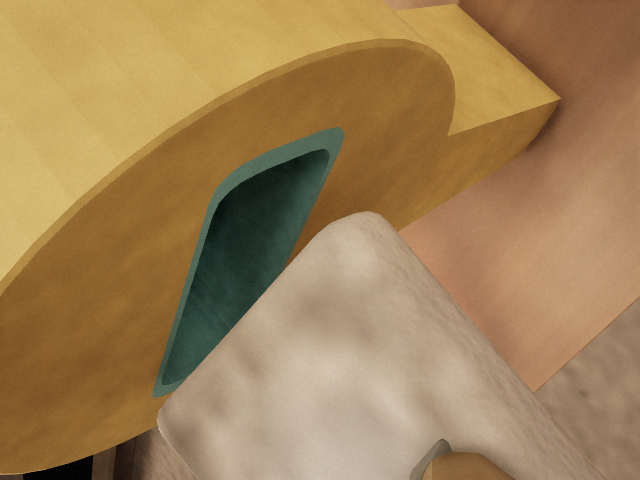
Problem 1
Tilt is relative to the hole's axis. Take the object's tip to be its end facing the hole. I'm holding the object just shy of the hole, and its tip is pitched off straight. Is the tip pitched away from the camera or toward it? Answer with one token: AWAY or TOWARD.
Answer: TOWARD

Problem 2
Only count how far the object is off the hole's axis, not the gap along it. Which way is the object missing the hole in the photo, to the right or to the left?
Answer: It's missing it to the left.

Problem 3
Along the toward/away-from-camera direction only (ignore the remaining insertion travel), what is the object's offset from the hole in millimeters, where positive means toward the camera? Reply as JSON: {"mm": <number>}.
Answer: {"mm": 2}

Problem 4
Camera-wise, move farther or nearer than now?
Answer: Farther
